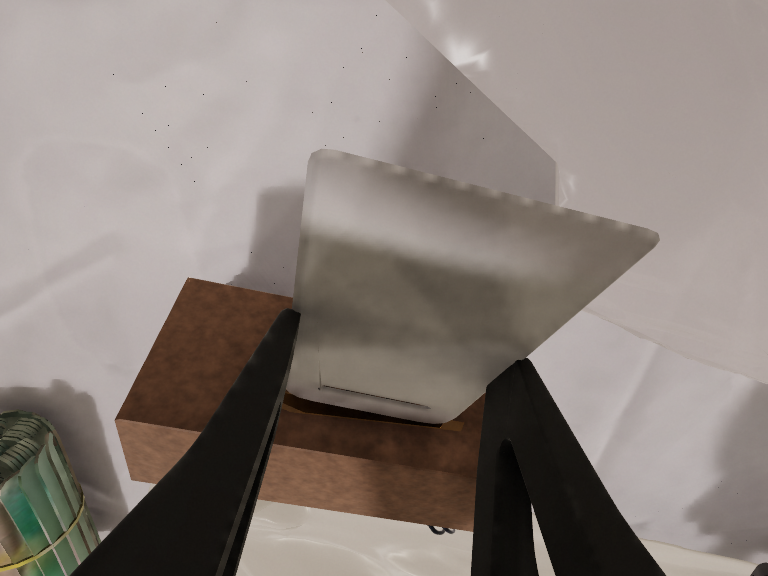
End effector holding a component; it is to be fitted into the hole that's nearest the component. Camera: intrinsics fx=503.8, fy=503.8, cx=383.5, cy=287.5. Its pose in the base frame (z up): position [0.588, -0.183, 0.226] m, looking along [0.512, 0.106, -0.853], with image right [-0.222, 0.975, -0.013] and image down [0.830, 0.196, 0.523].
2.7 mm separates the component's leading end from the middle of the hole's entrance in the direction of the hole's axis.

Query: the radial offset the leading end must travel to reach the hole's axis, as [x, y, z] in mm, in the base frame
[-0.1, -1.4, -0.7]
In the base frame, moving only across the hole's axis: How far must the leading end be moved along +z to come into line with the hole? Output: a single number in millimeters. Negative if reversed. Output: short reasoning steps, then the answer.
Move right ≈ -1.5 mm, along [0.04, 0.98, 0.19]
Move to the far side ≈ 0.4 mm, along [-0.20, 0.20, -0.96]
z: -1.5 × 0.19 + 0.4 × -0.96 = -0.7 mm
=> -0.7
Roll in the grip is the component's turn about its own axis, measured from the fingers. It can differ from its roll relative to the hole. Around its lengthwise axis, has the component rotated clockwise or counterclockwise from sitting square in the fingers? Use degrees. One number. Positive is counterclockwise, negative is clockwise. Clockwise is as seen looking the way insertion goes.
-1
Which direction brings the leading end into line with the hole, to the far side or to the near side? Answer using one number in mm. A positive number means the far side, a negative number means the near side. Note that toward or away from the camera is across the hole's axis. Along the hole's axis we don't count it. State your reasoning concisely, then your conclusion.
Leading end at (365, 411), hole at (358, 413)
Gap along the axis ≈ 2.7 mm
Pushed straight in, it lands at (363, 416)
Its miss has a component of 1.3 px to the near side
Scale that way ≈ 3.27 px/mm
Offset = 1.3 / 3.27 = 0.4 mm
=> 0.4
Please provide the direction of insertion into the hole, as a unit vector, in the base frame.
[0.98, 0.00, -0.21]
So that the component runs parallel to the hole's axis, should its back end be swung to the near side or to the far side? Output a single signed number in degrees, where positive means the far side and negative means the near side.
15
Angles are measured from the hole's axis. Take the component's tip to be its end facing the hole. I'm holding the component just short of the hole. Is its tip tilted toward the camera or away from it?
Away from the camera.
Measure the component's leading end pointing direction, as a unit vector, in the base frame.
[0.89, -0.02, -0.46]
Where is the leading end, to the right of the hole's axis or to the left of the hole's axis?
Right
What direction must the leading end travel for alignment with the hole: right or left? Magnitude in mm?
1.5 mm left
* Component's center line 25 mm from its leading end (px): (385, 378)
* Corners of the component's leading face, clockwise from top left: (298, 396), (430, 422), (430, 425), (297, 399)
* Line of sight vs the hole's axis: 33 degrees
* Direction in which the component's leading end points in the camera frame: [-0.21, 0.49, 0.84]
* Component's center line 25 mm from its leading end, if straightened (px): (386, 351)
